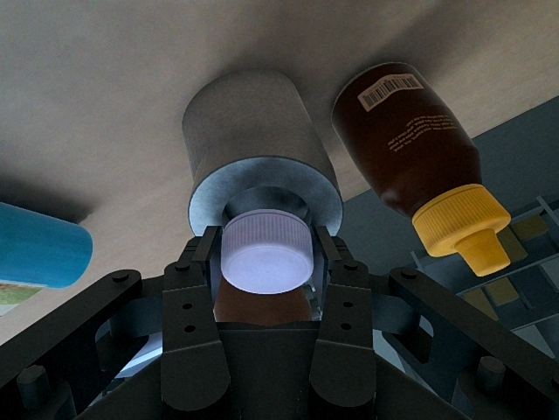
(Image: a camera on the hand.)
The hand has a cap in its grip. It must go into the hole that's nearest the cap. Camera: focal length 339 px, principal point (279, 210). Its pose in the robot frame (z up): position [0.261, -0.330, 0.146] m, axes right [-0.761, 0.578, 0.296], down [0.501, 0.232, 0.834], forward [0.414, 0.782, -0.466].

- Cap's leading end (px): (266, 237)
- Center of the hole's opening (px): (266, 221)
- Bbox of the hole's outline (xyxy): [221, 186, 311, 250]
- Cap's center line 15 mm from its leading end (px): (266, 264)
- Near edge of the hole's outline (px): (266, 185)
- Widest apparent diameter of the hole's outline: 90 px
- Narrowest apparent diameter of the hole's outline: 65 px
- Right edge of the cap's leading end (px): (310, 237)
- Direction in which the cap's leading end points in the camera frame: [-0.03, -0.73, 0.69]
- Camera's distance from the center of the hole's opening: 16.2 cm
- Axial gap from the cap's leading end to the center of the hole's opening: 6.3 mm
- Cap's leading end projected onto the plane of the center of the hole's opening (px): (266, 228)

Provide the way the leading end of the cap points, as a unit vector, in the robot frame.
[-0.06, 0.35, -0.93]

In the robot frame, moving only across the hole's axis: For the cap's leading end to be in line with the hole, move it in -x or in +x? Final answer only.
-x

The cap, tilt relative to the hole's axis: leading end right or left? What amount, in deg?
Right, 1°

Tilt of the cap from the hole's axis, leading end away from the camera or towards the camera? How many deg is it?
Towards, 4°

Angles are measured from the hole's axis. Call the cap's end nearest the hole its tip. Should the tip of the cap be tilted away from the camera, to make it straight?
Yes

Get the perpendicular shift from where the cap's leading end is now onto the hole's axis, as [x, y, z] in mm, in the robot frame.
[-3.1, -3.1, -1.3]

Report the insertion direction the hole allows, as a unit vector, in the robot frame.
[0.00, 0.40, -0.92]

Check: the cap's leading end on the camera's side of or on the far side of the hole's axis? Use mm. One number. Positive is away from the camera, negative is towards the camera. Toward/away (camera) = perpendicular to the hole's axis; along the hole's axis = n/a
4.6

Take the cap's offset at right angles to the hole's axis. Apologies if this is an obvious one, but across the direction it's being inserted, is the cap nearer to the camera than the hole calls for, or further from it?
further
